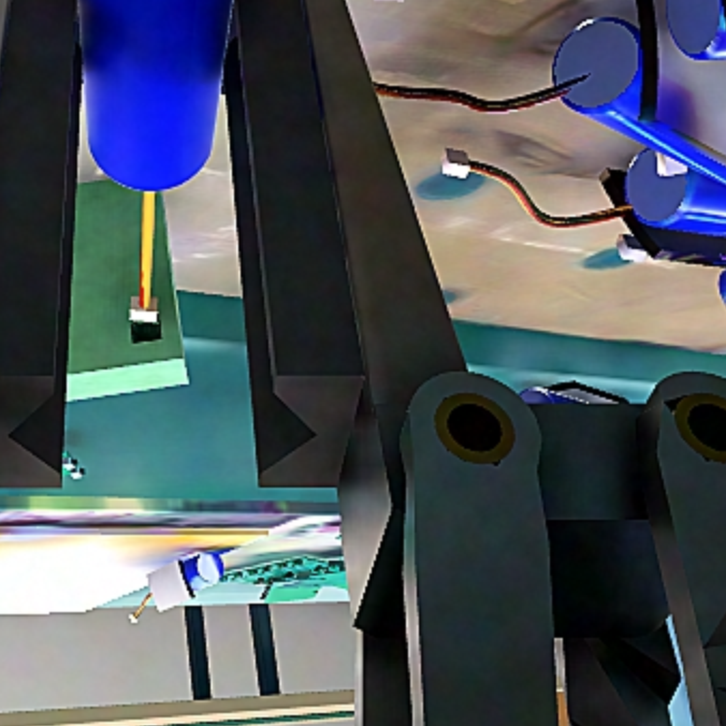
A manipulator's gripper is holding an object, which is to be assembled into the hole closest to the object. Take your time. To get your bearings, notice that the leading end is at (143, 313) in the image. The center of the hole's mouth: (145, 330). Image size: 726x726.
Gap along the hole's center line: 2 mm
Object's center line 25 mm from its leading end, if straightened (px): (130, 269)
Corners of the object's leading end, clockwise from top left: (131, 304), (157, 305), (156, 321), (130, 320)

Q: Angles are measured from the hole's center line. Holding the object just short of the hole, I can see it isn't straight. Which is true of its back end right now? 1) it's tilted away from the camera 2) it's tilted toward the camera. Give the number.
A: 2

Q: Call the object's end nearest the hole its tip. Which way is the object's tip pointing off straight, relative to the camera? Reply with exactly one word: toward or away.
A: away

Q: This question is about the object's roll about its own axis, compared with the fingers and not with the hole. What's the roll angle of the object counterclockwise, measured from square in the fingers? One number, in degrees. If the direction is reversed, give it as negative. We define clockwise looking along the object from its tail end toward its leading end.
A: -3

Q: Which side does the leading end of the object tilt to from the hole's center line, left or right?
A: Left

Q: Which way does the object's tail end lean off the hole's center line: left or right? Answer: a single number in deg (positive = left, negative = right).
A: -6
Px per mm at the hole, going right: 4.7

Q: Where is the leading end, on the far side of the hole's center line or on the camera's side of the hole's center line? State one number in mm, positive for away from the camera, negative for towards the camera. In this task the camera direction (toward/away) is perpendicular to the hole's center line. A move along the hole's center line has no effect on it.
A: 3

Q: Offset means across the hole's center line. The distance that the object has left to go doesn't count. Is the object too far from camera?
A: Yes
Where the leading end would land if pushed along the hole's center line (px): (144, 316)
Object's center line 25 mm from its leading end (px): (145, 271)

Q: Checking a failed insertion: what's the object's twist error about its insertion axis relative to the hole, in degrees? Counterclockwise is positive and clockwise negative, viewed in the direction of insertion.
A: -10°
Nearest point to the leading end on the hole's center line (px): (144, 326)
